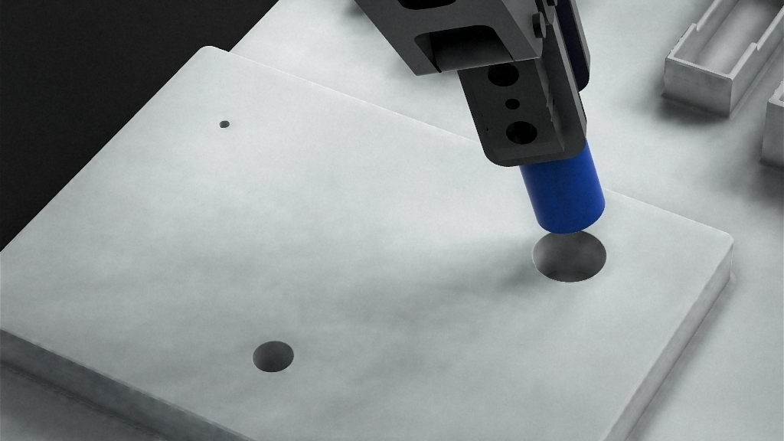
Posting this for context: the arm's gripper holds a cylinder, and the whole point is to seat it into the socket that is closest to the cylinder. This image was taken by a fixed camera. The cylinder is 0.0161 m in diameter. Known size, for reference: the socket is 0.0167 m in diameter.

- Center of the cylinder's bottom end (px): [570, 210]
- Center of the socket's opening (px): [569, 255]
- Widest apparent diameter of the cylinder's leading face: 71 px
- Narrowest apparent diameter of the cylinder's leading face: 47 px
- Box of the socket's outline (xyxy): [532, 229, 605, 281]
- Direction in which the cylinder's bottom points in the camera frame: [0.28, 0.71, 0.65]
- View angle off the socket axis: 44 degrees
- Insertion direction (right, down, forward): [0.05, 0.71, 0.71]
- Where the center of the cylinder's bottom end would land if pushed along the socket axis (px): [570, 246]
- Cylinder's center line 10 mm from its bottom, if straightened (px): [571, 178]
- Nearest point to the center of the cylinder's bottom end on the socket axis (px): [569, 219]

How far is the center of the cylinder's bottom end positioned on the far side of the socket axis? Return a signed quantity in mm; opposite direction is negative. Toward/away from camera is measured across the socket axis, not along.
3

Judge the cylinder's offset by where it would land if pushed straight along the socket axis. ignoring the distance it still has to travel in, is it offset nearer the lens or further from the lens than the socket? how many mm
further from the lens, 3 mm

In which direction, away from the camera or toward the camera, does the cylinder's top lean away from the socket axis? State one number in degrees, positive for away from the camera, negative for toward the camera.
2
